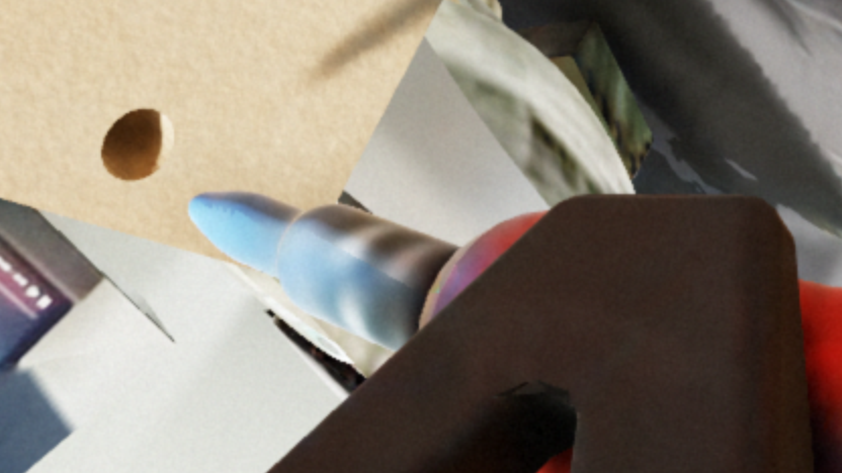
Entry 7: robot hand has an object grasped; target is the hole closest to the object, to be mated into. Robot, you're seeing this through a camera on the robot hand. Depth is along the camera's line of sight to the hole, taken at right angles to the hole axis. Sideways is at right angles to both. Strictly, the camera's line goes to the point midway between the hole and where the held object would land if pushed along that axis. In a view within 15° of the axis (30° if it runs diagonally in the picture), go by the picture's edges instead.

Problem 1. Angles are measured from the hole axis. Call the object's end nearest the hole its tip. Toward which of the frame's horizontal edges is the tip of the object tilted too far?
Toward the bottom edge
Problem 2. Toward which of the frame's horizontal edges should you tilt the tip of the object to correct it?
Toward the top edge
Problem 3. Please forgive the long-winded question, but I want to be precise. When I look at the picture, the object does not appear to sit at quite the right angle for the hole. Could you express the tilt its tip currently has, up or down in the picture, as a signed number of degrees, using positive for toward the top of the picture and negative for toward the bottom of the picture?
-12°
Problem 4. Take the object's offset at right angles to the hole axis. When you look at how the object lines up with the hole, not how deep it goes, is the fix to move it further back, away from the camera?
No
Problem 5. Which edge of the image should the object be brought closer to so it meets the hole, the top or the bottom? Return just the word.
top
